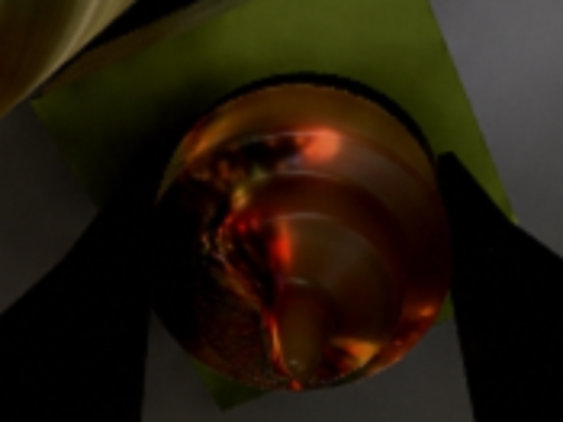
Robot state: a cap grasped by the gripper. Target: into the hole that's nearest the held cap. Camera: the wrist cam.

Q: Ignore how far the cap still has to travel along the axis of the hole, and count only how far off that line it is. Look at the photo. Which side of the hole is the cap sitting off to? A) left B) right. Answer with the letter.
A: A
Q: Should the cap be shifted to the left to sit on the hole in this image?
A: No
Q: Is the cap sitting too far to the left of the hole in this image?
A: Yes
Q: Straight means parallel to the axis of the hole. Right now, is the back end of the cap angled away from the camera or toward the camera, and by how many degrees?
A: Away from the camera, 3.4 degrees
